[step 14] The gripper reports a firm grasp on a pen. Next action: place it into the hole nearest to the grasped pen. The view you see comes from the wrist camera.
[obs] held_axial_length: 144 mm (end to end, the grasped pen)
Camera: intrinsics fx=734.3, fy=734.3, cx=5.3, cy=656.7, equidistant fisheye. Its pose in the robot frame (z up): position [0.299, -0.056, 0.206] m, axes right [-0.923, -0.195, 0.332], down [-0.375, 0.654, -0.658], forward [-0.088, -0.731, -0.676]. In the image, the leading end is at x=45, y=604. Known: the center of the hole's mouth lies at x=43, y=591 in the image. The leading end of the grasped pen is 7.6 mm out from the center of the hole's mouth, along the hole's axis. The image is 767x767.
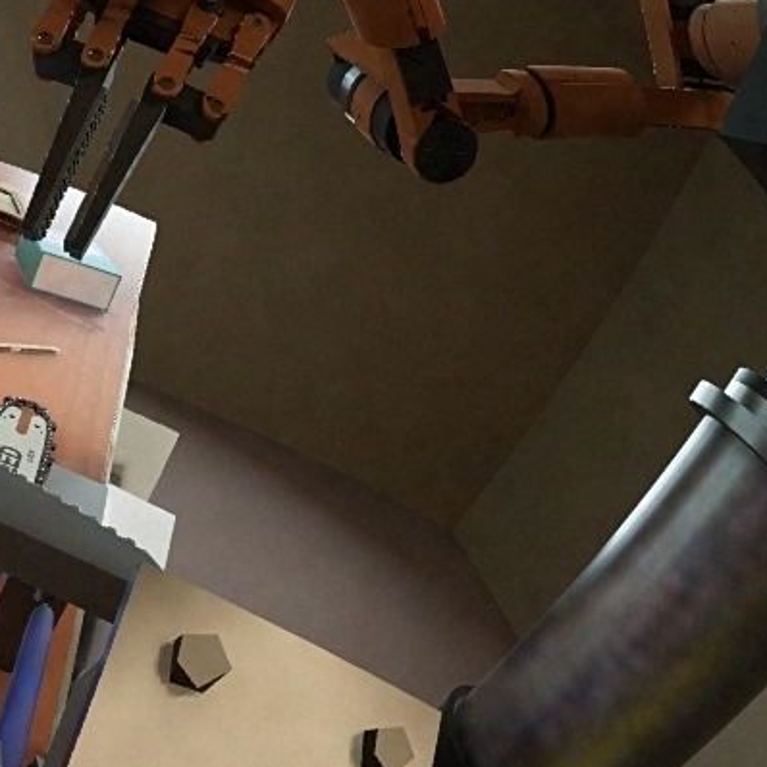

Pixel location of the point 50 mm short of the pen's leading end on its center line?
x=31, y=676
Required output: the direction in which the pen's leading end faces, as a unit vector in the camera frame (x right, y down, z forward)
[0.13, -0.50, 0.86]
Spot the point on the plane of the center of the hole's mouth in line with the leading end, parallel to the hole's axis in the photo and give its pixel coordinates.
x=48, y=592
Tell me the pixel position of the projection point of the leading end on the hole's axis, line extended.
x=40, y=603
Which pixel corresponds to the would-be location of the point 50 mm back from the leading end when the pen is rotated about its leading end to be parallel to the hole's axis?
x=20, y=700
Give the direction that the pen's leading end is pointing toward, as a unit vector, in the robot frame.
[-0.01, -0.98, -0.21]
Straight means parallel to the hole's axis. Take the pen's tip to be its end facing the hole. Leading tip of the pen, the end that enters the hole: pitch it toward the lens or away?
Toward the lens
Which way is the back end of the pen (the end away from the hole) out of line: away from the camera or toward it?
Toward it
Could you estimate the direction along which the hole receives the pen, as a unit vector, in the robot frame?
[0.00, -1.00, 0.00]
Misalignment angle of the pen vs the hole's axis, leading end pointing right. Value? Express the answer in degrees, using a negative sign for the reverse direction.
-1.4
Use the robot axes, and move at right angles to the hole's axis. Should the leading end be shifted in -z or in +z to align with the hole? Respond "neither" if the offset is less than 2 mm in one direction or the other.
neither
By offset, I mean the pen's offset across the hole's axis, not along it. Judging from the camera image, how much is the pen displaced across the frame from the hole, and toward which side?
2 mm toward the right
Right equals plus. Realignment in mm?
-2 mm
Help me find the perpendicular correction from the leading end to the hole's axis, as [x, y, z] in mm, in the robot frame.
[1.7, 0.0, -0.4]
